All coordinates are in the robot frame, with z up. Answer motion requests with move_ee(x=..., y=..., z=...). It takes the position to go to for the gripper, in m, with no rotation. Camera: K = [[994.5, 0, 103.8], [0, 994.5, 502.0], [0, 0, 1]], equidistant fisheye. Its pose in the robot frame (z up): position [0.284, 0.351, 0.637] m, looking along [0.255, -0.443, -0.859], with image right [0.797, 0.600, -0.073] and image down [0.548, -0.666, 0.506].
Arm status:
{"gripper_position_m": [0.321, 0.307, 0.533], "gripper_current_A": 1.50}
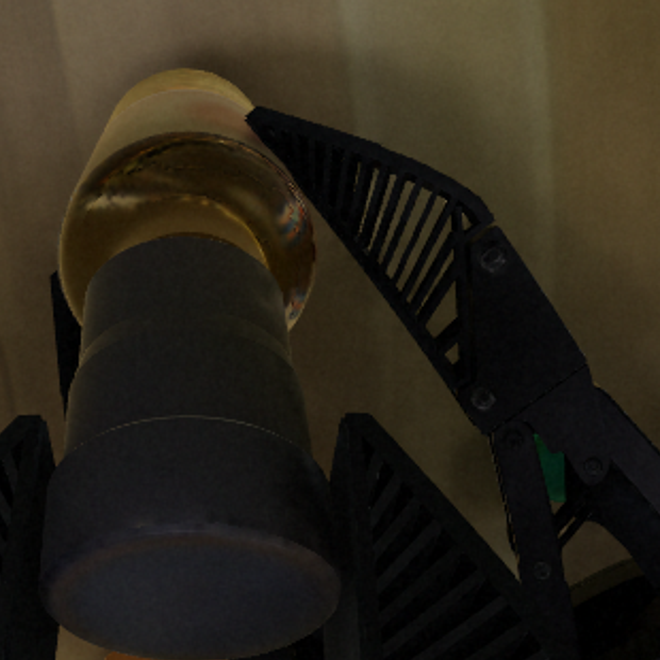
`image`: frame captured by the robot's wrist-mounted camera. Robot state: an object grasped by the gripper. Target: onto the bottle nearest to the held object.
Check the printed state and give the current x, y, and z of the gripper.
[0.321, 0.307, 0.533]
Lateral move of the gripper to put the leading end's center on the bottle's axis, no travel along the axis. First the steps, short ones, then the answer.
Now at [0.321, 0.307, 0.533]
Move by [0.003, -0.003, 0.000]
x: 0.321 + 0.003 = 0.324
y: 0.307 - 0.003 = 0.304
z: 0.533 + 0.000 = 0.533
Answer: move_ee(x=0.324, y=0.304, z=0.533)
